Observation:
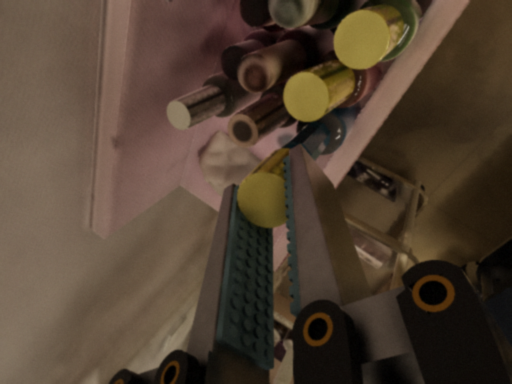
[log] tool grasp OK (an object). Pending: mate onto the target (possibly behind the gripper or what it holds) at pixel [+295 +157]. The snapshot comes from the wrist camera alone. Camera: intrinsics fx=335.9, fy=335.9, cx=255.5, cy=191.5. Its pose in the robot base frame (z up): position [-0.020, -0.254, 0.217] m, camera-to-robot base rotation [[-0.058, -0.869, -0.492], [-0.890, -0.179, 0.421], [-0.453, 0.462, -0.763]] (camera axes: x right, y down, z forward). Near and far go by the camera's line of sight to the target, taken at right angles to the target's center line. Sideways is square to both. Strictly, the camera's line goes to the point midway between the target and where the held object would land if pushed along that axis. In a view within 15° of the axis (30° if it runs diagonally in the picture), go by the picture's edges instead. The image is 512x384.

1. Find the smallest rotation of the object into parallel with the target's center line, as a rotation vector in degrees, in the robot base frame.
[-11, -10, 0]
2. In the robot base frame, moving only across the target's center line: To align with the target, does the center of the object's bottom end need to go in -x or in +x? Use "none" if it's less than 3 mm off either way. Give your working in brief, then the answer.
Move right ≈ -1.4 mm, along [-0.63, -0.78, 0.00]
Move away from the camera ≈ 2.1 mm, along [-0.78, 0.63, 0.00]
x: -1.4 × -0.63 + 2.1 × -0.78 = -0.8 mm
Final answer: none
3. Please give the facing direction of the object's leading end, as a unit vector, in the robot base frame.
[-0.17, 0.19, -0.97]
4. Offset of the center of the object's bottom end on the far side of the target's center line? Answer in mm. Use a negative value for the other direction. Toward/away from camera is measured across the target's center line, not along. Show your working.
Leading end at [286, 171], target at [295, 157]
Gap along the axis ≈ 17.2 mm
Pushed straight on, it lands at [300, 156]
Its miss has a component of 3.9 px toward the camera
Scale that way ≈ 1.84 px/mm
Offset = 3.9 / 1.84 = 2.1 mm
Final answer: -2.1
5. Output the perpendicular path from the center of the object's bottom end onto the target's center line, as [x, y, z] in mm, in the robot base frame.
[-0.8, 2.4, 0.0]
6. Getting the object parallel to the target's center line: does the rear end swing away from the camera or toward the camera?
away
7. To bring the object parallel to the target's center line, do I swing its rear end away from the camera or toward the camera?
away
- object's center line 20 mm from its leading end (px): [275, 186]
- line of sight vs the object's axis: 20 degrees
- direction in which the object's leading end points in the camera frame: [0.28, -0.33, 0.90]
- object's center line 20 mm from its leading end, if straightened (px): [266, 193]
